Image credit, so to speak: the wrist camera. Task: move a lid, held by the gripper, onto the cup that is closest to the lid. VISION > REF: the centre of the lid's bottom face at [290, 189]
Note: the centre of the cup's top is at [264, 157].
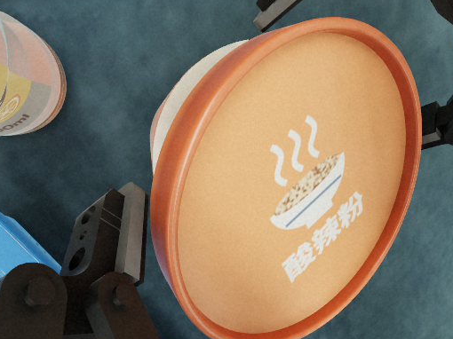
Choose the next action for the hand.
Swing the lid's back end 14° to the near side, pivoting on its leading end. Move the lid 9 mm toward the top of the picture and 1 mm to the far side. Then slide it straight on.
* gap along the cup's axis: 32 mm
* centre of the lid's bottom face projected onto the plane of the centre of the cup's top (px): [255, 174]
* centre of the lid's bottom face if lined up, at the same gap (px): [301, 168]
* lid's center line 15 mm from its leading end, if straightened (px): [313, 200]
